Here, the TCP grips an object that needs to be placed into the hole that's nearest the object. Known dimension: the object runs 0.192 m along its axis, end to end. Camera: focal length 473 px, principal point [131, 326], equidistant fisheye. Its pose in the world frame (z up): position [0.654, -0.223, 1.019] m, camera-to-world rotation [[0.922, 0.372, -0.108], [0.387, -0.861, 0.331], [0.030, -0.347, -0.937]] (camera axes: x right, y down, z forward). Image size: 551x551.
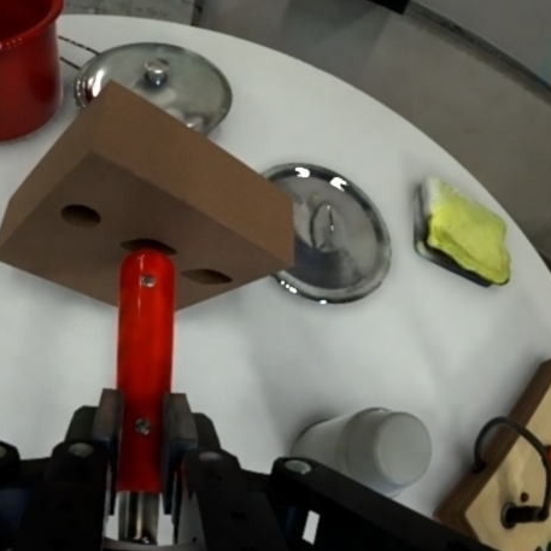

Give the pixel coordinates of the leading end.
[148, 251]

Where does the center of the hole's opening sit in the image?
[148, 248]

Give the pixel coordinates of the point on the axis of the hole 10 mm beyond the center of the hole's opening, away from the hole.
[144, 272]

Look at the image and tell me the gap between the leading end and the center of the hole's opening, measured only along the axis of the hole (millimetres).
1 mm

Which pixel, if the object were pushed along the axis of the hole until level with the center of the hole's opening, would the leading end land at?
[149, 248]

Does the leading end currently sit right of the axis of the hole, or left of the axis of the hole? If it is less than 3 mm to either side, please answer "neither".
neither

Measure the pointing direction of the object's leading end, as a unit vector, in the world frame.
[-0.34, 0.93, -0.11]

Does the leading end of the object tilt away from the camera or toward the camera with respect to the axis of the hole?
Away

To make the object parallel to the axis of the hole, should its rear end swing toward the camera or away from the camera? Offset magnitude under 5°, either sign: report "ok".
Away

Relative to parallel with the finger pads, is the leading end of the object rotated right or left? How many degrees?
Left, 1°

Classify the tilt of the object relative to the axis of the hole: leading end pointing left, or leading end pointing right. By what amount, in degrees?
Left, 5°

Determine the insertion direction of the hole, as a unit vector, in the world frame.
[-0.25, 0.97, 0.00]

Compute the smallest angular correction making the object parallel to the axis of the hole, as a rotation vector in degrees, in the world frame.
[6, 2, -6]
